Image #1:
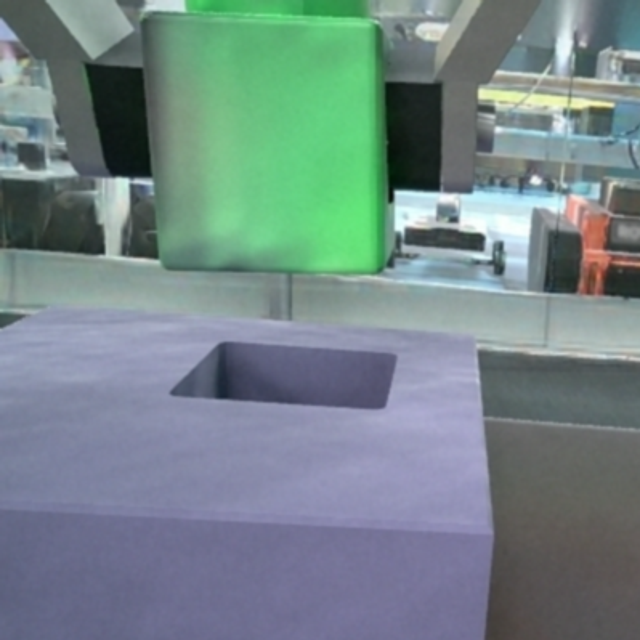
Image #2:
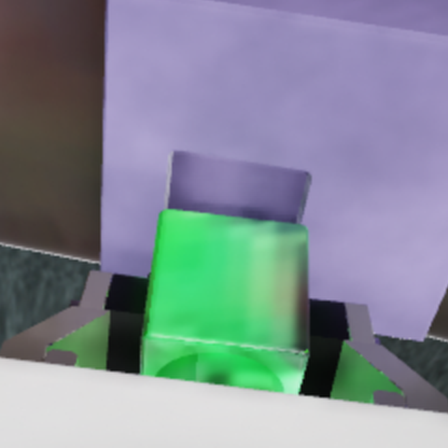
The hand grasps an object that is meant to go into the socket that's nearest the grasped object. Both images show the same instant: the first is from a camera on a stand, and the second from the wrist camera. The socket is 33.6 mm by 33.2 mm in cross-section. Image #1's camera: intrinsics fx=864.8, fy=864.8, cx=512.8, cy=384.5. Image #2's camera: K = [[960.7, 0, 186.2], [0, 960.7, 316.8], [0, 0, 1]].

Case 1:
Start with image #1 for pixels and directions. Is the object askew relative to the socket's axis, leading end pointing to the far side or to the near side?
near side
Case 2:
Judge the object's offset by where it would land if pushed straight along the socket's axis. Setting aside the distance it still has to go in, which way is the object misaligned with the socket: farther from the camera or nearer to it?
Nearer
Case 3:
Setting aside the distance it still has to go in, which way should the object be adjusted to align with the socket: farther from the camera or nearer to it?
Farther
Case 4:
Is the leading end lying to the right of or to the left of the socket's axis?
left
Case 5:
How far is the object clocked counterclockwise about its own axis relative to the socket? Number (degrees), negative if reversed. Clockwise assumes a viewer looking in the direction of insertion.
1
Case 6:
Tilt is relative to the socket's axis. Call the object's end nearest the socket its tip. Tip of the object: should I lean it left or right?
Left.
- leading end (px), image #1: (290, 259)
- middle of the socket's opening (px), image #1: (295, 372)
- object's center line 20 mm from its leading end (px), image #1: (285, 129)
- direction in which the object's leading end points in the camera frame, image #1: [-0.03, 0.96, 0.28]
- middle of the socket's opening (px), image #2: (232, 213)
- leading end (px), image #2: (227, 264)
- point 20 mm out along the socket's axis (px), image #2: (223, 274)
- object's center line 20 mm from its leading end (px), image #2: (222, 334)
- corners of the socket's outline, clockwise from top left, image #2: (168, 149), (314, 171), (289, 270), (159, 250)
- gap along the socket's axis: 20 mm
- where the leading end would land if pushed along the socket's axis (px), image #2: (236, 202)
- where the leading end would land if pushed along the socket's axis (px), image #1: (288, 378)
